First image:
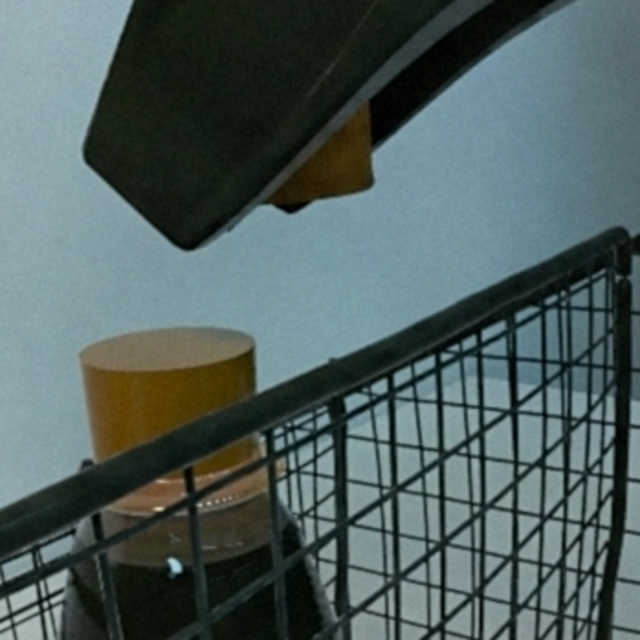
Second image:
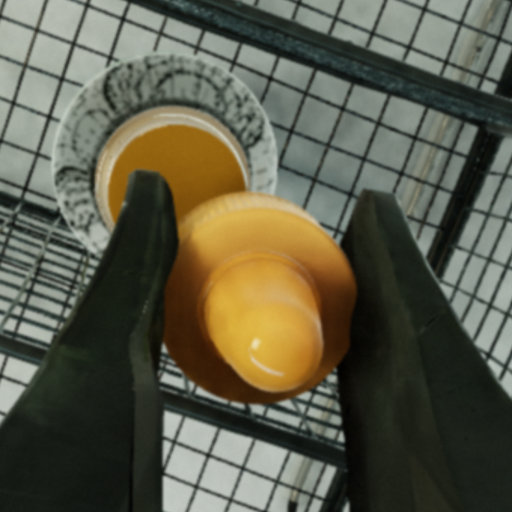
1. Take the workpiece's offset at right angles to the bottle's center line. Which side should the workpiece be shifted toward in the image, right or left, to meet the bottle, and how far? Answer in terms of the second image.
Left, 10.7 mm
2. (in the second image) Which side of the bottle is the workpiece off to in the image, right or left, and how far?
Right, 10.7 mm
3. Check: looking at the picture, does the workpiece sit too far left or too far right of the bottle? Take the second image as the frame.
Too far right
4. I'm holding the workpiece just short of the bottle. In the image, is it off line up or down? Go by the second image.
down
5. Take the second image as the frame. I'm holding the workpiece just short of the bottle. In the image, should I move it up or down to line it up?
up
